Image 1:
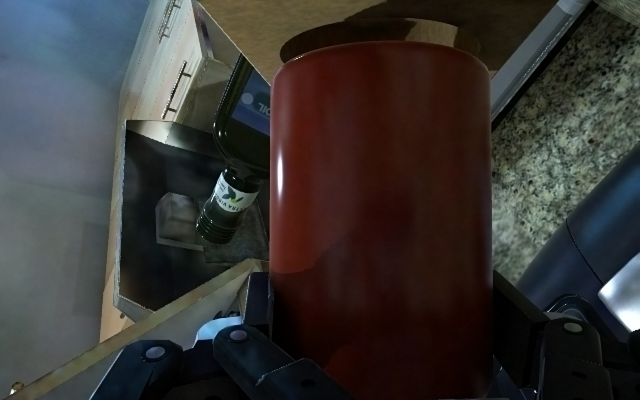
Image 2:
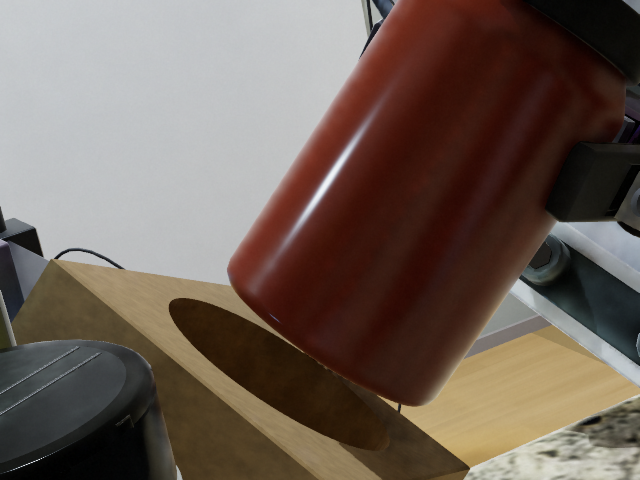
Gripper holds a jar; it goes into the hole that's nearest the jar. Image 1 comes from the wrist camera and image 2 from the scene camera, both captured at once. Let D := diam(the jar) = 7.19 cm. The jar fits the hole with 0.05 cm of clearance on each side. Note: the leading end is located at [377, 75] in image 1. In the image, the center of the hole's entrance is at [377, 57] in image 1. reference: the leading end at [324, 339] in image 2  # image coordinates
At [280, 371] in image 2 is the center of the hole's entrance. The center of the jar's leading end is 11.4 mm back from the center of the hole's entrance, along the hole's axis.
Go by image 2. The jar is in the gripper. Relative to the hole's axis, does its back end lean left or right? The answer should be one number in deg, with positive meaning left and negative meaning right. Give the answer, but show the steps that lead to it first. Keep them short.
Leading end at [324, 339]
50 mm back along its center line: [420, 196]
If it were straight, that would be at [419, 196]
The difference has a component of 1.3 px right
At about 3.5 px/mm, that's 1.3 / 3.5 = 0.4 mm
Its back end leans asin(0.4 / 50) = 0° that way
So: 0

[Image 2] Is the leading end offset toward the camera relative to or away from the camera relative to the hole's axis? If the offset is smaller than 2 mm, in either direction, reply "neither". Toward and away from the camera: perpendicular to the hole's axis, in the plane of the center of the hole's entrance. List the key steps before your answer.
Image 2: leading end at [324, 339], hole at [280, 371]
Image 1: leading end at [377, 75], hole at [377, 57]
Let g be the gap along the axis, d the offset away from image 2's camera, and s the offset to the right in image 2
s ≈ 5.7 mm
In image 2 it looks 14.7 mm out along the axis: 0.97 g + 0.24 d = 14.7
In image 1 it looks 5.8 mm out along the axis: 0.95 g - 0.29 d - 0.11 s = 5.8
Solving: g = 11.4 mm, d = 15.2 mm
So: Away
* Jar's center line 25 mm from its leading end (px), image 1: [377, 148]
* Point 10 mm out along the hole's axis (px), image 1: [377, 84]
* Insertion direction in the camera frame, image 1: [0.01, -1.00, 0.02]
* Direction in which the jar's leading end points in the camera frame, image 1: [0.00, -1.00, 0.03]
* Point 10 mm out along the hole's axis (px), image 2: [299, 342]
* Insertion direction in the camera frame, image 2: [-0.54, 0.83, 0.13]
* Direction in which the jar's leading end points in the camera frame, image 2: [-0.55, 0.83, 0.13]
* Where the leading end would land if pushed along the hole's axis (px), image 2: [303, 371]
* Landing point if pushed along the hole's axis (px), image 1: [377, 41]
